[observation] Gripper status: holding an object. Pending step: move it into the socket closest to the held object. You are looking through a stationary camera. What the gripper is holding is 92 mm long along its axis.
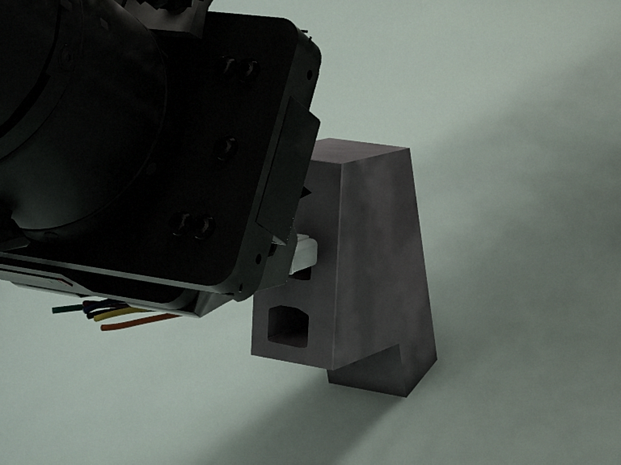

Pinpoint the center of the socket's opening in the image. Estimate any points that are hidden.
(291, 258)
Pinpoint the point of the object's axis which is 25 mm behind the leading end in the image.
(256, 263)
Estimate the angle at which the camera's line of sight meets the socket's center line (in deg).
32
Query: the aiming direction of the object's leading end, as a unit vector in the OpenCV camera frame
[0.49, -0.16, 0.86]
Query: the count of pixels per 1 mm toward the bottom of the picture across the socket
3.5
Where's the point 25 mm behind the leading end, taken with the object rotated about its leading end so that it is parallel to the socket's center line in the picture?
(255, 262)
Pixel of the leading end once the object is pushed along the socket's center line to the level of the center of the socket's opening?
(301, 248)
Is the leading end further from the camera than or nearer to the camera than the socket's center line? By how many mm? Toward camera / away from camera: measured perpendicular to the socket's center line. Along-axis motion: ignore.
4.3 mm nearer
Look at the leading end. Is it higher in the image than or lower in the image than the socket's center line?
Higher
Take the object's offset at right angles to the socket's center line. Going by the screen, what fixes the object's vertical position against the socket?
Bring it lower
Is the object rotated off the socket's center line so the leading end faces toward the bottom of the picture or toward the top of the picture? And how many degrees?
1 degree up
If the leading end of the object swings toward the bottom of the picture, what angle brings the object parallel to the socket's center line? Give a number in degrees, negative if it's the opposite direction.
1
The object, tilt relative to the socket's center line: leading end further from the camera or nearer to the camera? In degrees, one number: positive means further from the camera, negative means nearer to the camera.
0
